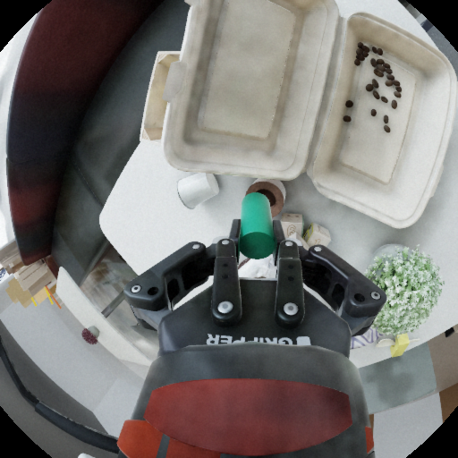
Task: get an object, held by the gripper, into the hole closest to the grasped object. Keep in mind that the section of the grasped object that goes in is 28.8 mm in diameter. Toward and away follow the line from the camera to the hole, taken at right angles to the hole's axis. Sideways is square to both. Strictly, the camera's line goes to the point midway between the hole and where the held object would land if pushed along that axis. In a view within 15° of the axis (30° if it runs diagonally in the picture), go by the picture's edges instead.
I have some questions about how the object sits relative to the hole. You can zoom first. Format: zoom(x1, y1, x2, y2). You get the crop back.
zoom(180, 160, 310, 290)
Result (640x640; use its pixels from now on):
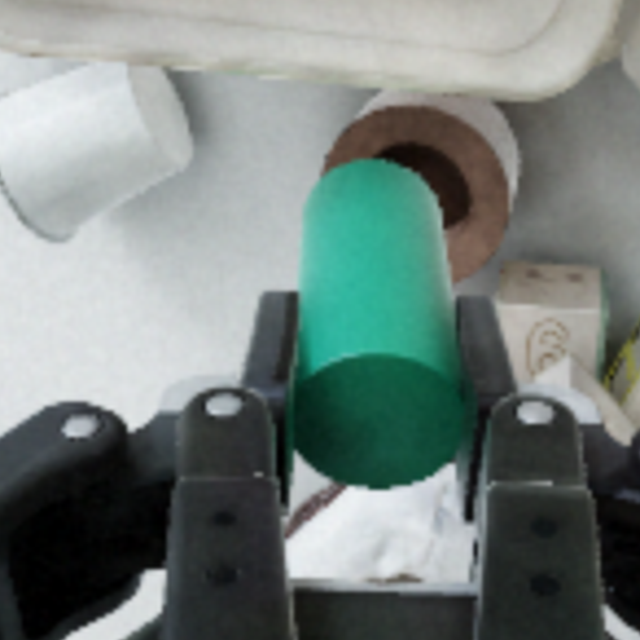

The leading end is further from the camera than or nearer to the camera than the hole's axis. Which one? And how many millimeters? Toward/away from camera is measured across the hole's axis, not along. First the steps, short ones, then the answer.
Leading end at (371, 222), hole at (413, 200)
Gap along the axis ≈ 48.8 mm
Pushed straight in, it lands at (411, 155)
Its miss has a component of 38.3 px nearer to the camera
Scale that way ≈ 3.76 px/mm
Offset = 38.3 / 3.76 = 10.2 mm
So: nearer, 10.2 mm

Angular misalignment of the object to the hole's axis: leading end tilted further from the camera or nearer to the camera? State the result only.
nearer

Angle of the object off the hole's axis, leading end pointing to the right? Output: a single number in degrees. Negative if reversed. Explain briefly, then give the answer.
Leading end at (371, 222)
50 mm back along its center line: (374, 381)
If it were straight, that would be at (306, 330)
The difference has a component of 84.8 px to the right
At about 6.29 px/mm, that's 84.8 / 6.29 = 13.5 mm
Its back end leans asin(13.5 / 50) = 16° that way, so its leading end points to the left
So: -16

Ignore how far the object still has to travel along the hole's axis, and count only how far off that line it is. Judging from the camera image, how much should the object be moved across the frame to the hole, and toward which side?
5.8 mm toward the right

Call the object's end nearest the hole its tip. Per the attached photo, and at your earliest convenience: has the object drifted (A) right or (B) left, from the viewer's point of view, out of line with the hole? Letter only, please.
B

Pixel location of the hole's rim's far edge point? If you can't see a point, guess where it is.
(386, 248)

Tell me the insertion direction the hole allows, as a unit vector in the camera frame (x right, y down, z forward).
[0.32, -0.44, 0.84]

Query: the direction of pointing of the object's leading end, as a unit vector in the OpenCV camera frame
[0.10, -0.60, 0.79]
